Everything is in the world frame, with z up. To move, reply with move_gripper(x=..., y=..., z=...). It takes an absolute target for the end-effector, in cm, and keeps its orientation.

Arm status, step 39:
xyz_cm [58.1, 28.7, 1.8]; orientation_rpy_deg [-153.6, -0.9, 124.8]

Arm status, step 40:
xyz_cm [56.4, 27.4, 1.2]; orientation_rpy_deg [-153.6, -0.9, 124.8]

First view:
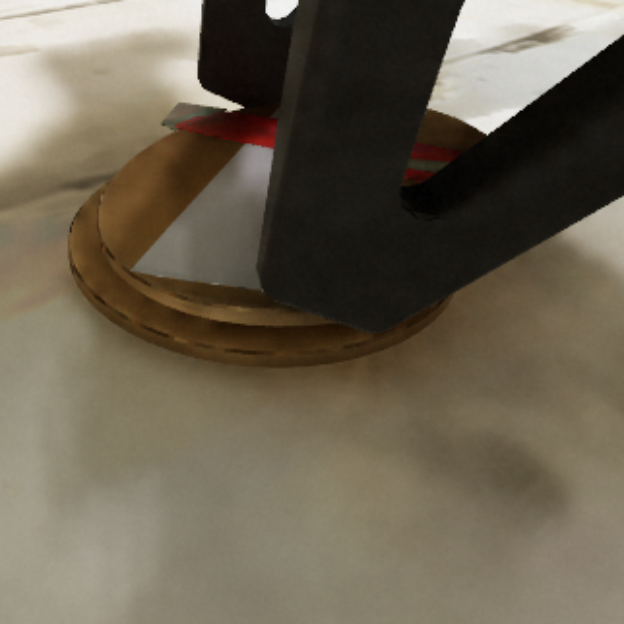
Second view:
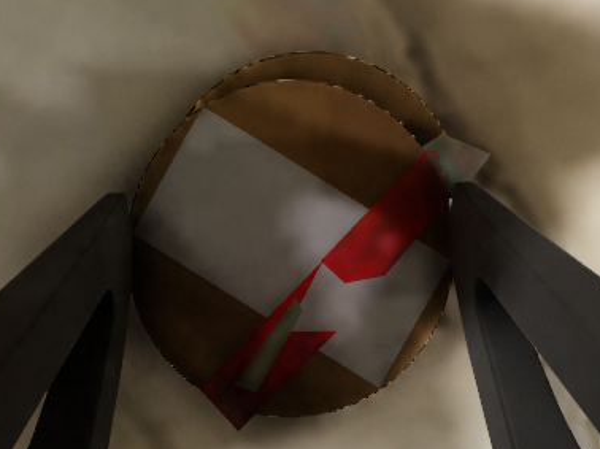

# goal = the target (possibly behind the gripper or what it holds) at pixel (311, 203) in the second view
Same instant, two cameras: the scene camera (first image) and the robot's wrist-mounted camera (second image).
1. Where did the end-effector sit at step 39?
[58.1, 28.7, 1.8]
